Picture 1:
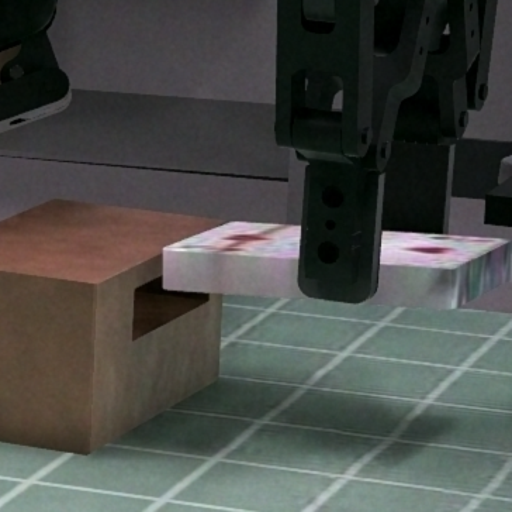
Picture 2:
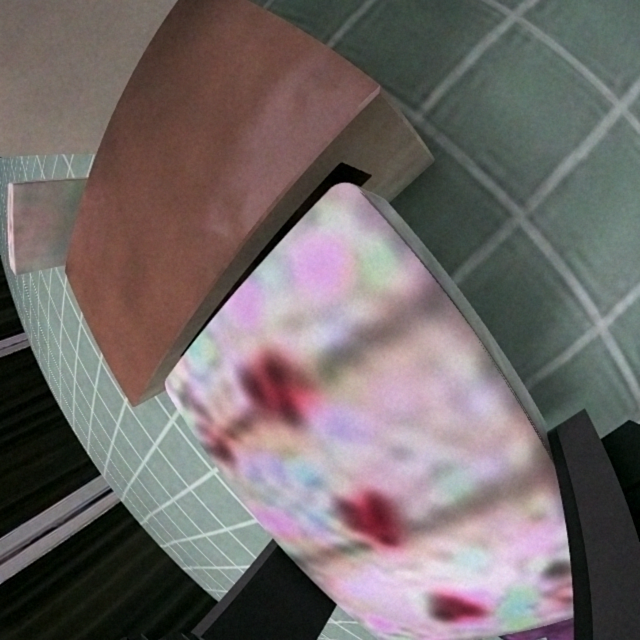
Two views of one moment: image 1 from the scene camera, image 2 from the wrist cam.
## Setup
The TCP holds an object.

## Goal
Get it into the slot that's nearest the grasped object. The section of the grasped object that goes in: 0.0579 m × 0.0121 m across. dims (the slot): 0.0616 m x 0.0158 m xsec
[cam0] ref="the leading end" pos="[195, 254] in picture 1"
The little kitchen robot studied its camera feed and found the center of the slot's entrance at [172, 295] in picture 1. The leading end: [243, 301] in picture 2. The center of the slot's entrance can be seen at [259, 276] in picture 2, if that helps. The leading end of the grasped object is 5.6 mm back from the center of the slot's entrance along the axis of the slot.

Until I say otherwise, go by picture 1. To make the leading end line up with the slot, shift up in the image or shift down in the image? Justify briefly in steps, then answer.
Leading end at [195, 254], slot at [172, 295]
Gap along the axis ≈ 5.6 mm
Pushed straight in, it lands at [177, 252]
Its miss has a component of 43.2 px up in the image
Scale that way ≈ 3.36 px/mm
Offset = 43.2 / 3.36 = 12.9 mm
Answer: down
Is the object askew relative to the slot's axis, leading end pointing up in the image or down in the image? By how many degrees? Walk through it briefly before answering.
Leading end at [195, 254]
50 mm back along its center line: [354, 265]
If it were straight, that would be at [354, 275]
The difference has a component of 10.1 px up in the image
At about 3.43 px/mm, that's 10.1 / 3.43 = 2.9 mm
Its tail end leans asin(2.9 / 50) = 3° that way, so its leading end points down in the image
Answer: down, 3 degrees
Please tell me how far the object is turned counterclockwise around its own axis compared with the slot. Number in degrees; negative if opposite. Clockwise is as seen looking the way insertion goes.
-2
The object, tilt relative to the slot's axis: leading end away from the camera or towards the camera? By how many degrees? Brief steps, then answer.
Leading end at [195, 254]
50 mm back along its center line: [354, 265]
If it were straight, that would be at [354, 275]
The difference has a component of 0.4 px towards the camera
At about 1.07 px/mm, that's 0.4 / 1.07 = 0.4 mm
Its tail end leans asin(0.4 / 50) = 0° that way
Answer: 0 degrees
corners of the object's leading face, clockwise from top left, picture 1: [160, 248], [229, 221], [228, 260], [160, 289]
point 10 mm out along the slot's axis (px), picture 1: [203, 299]
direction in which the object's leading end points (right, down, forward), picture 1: [-0.91, -0.06, 0.41]
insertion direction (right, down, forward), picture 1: [-0.91, -0.11, 0.41]
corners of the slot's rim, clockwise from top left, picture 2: [340, 161], [372, 175], [220, 338], [179, 357]
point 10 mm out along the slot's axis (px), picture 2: [287, 312]
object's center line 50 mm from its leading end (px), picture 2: [406, 522]
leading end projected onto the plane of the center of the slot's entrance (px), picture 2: [225, 277]
